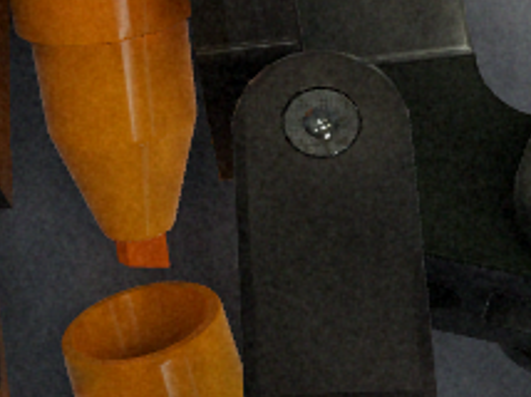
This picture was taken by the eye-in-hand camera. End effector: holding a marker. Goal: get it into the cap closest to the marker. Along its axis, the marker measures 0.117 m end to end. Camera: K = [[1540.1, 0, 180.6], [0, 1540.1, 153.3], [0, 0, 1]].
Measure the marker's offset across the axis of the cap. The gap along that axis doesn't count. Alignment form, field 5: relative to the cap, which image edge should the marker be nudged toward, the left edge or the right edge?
Left edge
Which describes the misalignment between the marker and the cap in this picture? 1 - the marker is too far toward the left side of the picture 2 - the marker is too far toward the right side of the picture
2
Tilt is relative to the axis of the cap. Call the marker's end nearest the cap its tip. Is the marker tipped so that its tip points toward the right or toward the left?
Its tip points toward the left.
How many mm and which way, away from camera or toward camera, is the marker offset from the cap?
1.5 mm away from the camera.
